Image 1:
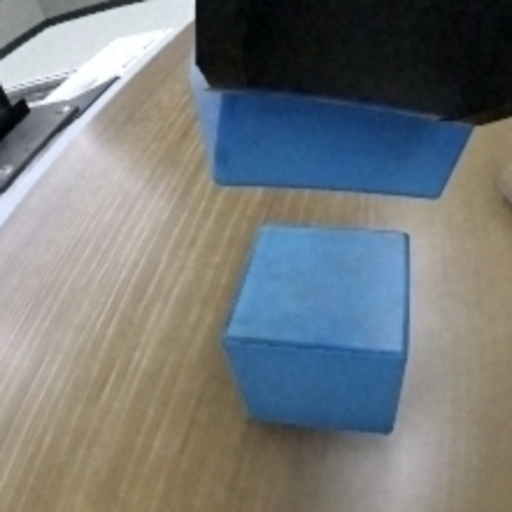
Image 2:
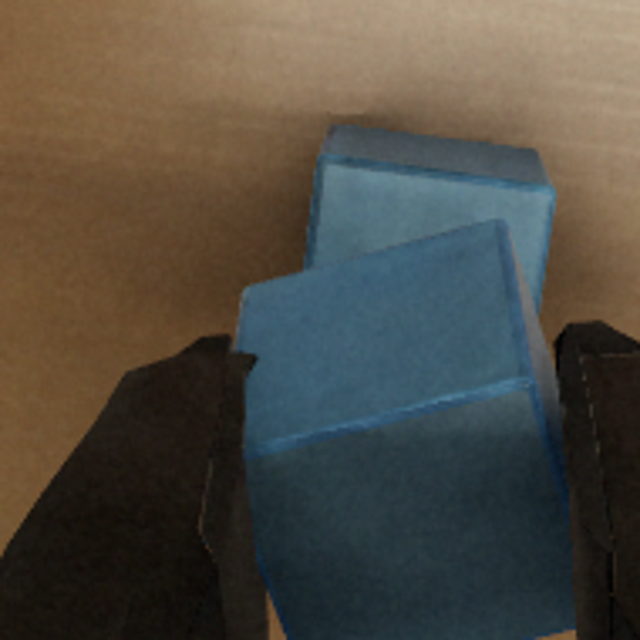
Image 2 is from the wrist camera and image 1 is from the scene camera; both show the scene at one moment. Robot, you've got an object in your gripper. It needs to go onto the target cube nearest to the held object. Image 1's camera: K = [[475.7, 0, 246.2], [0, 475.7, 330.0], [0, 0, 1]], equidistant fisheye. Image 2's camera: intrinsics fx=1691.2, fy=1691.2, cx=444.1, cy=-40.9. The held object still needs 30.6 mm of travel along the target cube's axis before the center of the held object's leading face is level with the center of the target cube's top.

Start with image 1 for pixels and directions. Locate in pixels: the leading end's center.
[303, 127]
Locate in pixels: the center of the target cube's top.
[323, 279]
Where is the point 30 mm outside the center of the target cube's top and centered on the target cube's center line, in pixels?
[306, 125]
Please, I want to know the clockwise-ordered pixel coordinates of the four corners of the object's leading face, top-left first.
[188, 76], [362, 92], [441, 202], [209, 190]
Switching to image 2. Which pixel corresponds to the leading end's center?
[409, 358]
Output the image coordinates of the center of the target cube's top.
[422, 291]
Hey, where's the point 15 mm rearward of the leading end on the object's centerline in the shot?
[411, 449]
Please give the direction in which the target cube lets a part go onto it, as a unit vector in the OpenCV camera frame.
[-0.02, -0.04, 1.00]
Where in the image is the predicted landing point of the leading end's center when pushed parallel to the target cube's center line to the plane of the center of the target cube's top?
[410, 289]
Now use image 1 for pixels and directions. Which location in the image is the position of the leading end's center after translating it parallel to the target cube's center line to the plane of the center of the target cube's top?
[321, 285]
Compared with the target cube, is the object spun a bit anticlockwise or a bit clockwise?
anticlockwise
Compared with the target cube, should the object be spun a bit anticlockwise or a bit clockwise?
clockwise
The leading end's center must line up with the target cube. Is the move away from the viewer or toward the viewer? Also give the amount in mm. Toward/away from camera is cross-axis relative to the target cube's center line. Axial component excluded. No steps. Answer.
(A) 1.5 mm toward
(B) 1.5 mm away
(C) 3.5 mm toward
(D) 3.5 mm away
B
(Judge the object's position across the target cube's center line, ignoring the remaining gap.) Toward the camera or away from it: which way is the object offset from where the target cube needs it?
Toward
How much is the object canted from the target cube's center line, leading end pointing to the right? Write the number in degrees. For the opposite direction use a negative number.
-19
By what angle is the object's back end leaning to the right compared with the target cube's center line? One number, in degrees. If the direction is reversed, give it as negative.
19
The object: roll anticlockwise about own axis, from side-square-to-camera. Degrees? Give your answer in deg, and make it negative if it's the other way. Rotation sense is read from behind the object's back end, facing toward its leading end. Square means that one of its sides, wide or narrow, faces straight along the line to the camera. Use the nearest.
22
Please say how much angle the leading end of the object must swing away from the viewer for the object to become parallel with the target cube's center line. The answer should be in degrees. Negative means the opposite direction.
-1
